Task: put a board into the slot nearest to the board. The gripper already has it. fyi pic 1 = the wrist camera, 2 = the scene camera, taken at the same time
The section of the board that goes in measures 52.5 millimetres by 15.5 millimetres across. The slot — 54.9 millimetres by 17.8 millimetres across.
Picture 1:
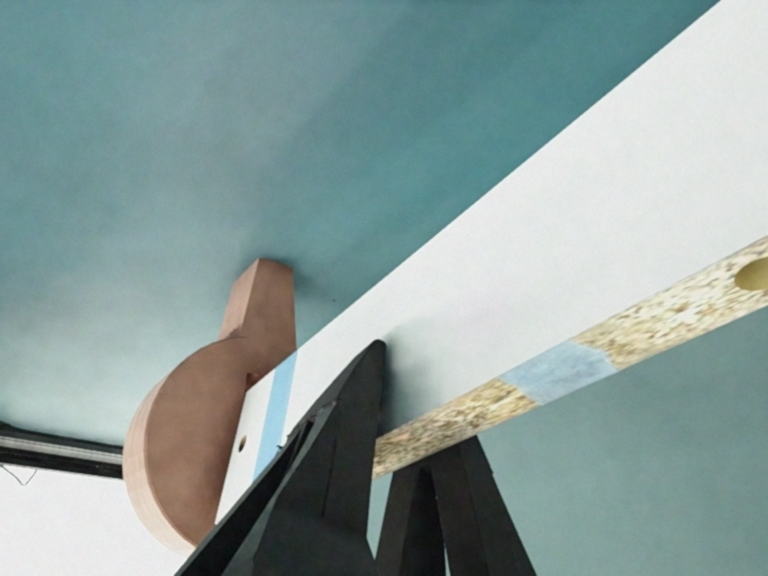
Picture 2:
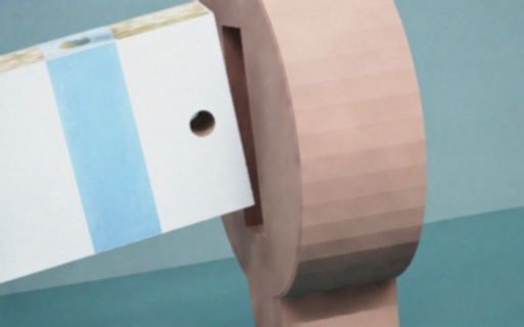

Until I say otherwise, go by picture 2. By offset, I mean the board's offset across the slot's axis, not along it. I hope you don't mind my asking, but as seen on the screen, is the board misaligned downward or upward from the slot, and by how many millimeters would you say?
Upward, 7.7 mm
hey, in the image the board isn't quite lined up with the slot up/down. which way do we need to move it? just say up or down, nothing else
down
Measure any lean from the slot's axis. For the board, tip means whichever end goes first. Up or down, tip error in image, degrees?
Up 8°
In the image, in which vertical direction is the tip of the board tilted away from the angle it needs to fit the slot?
Up
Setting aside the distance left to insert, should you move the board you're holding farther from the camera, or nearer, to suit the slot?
Farther
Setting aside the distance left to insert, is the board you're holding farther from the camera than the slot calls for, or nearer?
Nearer
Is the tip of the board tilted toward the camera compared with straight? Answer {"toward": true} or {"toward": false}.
{"toward": true}
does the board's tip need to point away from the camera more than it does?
yes
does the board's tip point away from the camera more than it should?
no
